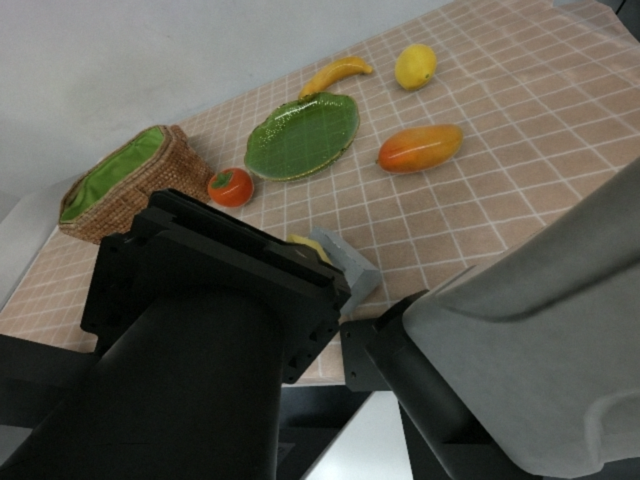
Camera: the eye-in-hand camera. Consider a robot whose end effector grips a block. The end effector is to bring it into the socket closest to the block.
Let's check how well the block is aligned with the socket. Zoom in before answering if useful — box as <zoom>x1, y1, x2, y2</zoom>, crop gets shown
<zoom>280, 200, 410, 330</zoom>
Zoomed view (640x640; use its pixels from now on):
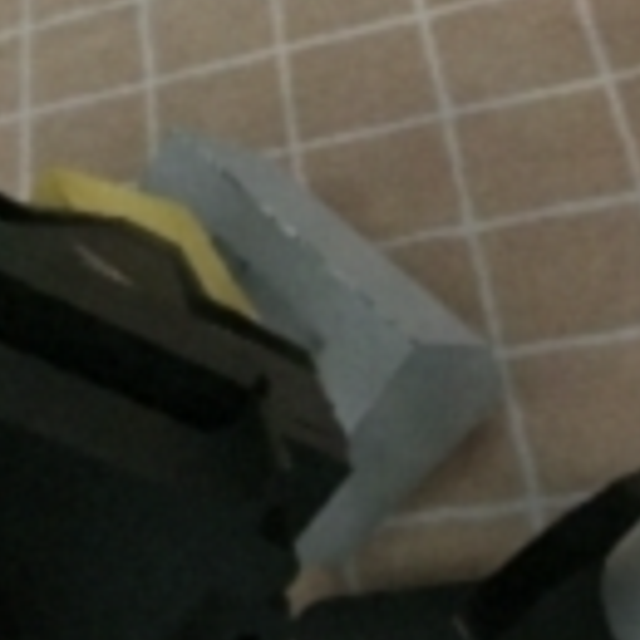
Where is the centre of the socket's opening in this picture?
(223, 353)
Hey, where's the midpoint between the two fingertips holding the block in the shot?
(107, 299)
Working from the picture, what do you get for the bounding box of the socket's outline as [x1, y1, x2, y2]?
[130, 231, 330, 482]
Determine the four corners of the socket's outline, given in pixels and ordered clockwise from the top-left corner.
(215, 231), (330, 342), (231, 482), (130, 363)
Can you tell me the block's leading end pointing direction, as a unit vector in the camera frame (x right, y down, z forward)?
[0.74, 0.29, 0.61]
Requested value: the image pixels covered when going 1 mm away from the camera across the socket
3.5
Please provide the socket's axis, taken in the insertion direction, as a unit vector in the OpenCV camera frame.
[0.62, 0.14, 0.77]
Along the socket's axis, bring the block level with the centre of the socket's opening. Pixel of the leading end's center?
(260, 331)
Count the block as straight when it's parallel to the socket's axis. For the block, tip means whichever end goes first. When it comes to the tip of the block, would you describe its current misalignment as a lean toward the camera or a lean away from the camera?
Toward
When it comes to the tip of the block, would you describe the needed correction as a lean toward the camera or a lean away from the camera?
Away
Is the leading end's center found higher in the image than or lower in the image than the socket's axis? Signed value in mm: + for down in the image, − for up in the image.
-5.3
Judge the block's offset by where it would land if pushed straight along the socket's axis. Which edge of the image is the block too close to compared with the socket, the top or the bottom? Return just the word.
top
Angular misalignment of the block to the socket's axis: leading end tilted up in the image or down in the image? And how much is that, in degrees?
Down, 10°
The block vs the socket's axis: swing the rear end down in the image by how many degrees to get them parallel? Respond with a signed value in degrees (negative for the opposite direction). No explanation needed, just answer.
+10
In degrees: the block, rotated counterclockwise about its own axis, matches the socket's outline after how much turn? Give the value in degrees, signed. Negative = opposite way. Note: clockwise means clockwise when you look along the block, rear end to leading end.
+3
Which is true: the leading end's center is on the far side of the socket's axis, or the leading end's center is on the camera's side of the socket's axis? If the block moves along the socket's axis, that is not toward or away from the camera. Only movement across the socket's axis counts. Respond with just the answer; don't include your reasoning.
Camera's side
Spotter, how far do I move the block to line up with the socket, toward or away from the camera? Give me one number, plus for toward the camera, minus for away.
-10.0 mm
